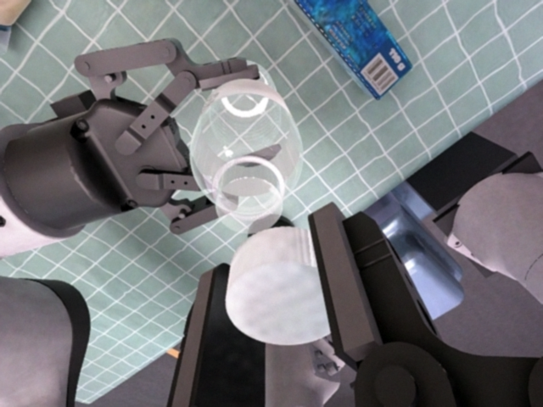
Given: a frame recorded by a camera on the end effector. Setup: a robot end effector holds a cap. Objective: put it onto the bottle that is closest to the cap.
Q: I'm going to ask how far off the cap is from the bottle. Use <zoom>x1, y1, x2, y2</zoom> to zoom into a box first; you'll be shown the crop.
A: <zoom>170, 100, 380, 310</zoom>
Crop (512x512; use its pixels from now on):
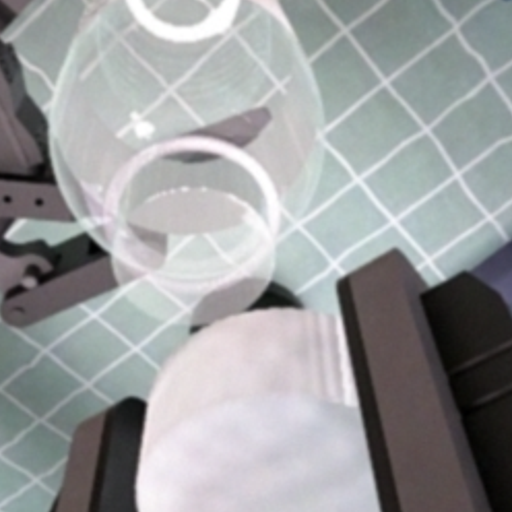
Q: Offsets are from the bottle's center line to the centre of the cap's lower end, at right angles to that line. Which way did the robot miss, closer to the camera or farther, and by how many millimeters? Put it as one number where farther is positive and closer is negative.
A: -2.6 mm
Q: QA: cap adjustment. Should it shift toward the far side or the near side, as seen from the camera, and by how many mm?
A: Far side, 2.6 mm
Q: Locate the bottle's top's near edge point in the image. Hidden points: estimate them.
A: [185, 186]
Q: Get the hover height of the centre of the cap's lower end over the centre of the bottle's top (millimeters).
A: 38.4
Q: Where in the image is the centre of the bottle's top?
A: [194, 260]
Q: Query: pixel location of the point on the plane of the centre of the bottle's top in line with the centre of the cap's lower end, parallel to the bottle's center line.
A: [254, 240]
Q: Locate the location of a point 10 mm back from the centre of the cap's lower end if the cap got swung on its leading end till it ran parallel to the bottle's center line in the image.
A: [294, 481]
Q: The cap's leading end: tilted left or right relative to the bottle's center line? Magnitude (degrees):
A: 5 degrees right
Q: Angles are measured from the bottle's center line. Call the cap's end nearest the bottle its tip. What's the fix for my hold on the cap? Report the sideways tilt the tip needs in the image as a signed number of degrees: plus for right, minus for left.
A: -5°
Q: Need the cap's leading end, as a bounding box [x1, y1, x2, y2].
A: [149, 306, 417, 499]
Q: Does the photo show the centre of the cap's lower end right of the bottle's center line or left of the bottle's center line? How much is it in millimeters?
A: 9.7 mm right
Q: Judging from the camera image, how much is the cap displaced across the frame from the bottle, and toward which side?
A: 9.7 mm toward the right
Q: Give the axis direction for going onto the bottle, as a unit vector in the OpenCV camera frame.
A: [-0.08, -0.52, 0.85]
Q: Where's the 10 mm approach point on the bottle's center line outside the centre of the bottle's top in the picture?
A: [195, 296]
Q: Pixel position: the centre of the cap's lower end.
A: [282, 412]
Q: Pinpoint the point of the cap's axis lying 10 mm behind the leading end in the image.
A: [284, 483]
